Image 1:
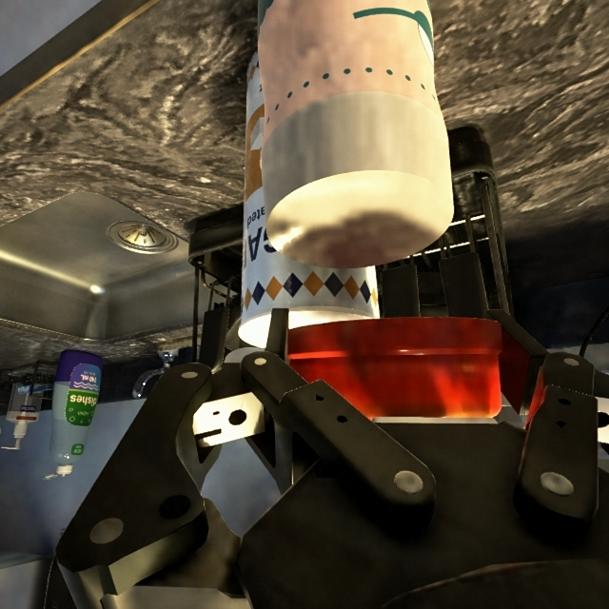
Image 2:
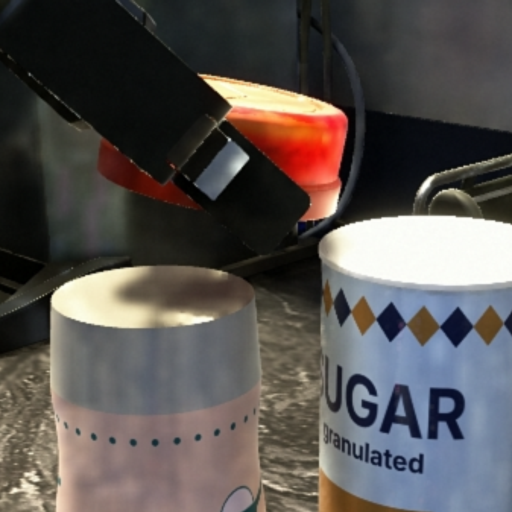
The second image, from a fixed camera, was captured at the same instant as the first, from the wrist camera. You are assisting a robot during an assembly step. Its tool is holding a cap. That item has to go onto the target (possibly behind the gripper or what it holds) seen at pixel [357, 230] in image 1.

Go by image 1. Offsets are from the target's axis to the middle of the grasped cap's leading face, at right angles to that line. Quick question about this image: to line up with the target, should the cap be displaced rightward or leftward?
It should be displaced leftward.

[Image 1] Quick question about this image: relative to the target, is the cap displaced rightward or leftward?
It's displaced rightward.

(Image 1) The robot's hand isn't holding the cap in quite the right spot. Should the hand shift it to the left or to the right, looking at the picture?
It should shift it to the left.

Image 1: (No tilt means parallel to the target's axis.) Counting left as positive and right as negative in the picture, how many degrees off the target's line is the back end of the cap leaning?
3°

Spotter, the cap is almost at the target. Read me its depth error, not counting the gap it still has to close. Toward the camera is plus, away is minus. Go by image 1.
-25.8 mm

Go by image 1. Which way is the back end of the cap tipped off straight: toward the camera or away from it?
The back end is tipped away from the camera.

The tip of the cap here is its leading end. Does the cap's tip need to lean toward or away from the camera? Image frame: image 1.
It needs to lean away from the camera.

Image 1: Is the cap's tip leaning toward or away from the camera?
It's leaning toward the camera.
